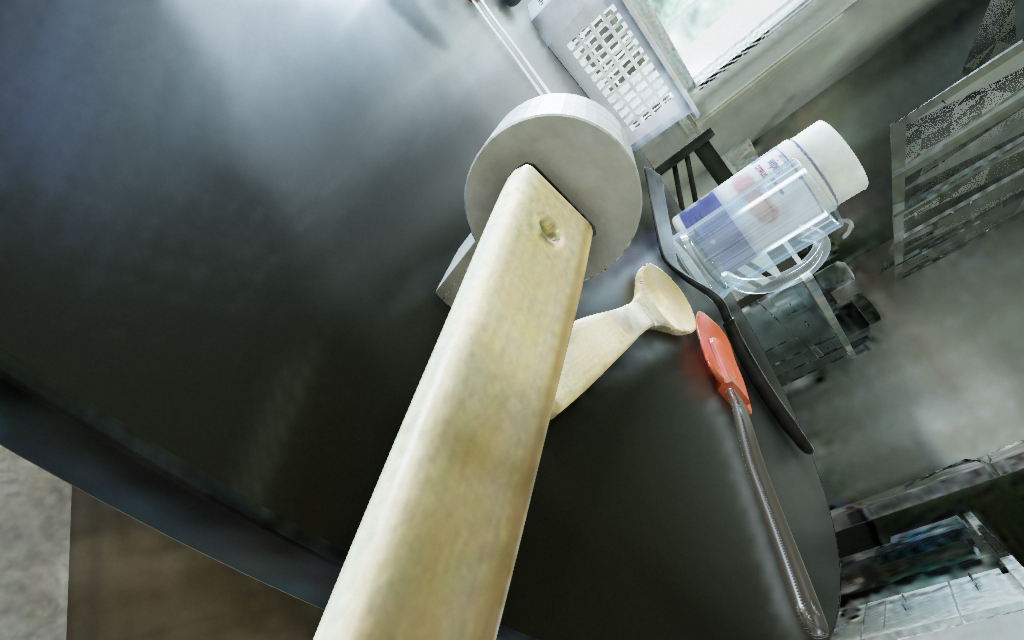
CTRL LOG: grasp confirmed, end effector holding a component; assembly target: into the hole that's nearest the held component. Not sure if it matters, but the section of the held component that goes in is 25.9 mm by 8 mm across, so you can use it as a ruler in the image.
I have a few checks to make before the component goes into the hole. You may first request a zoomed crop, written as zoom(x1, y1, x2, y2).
zoom(260, 10, 800, 550)
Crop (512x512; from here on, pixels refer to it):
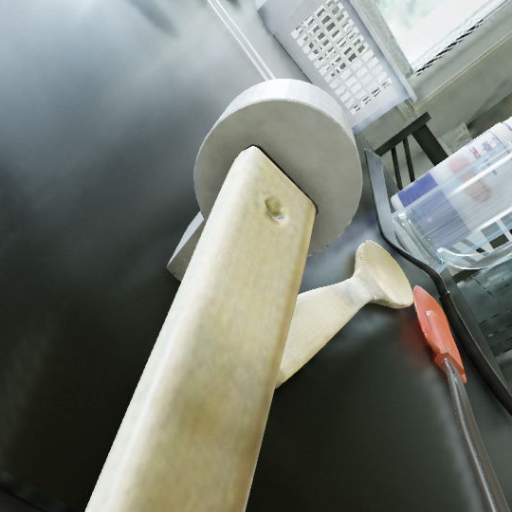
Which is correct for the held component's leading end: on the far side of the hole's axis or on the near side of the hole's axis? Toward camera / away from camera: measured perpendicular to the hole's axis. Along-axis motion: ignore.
Near side
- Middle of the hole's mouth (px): x=275, y=187
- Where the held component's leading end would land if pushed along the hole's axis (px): x=279, y=174
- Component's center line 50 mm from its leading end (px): x=227, y=321
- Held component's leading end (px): x=278, y=180
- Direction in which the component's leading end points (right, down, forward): [0.25, -0.72, 0.65]
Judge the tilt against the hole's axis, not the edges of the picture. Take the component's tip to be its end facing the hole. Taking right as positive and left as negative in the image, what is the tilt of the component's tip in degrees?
5°
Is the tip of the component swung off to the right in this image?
Yes.
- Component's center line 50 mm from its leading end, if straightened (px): x=260, y=270
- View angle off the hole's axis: 20°
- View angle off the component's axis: 36°
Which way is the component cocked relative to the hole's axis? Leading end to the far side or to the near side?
Near side
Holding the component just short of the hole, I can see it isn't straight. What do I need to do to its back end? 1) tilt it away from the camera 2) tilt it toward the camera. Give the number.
2
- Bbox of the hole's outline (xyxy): [228, 138, 322, 232]
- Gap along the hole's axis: 5 mm
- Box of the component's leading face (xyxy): [239, 144, 315, 212]
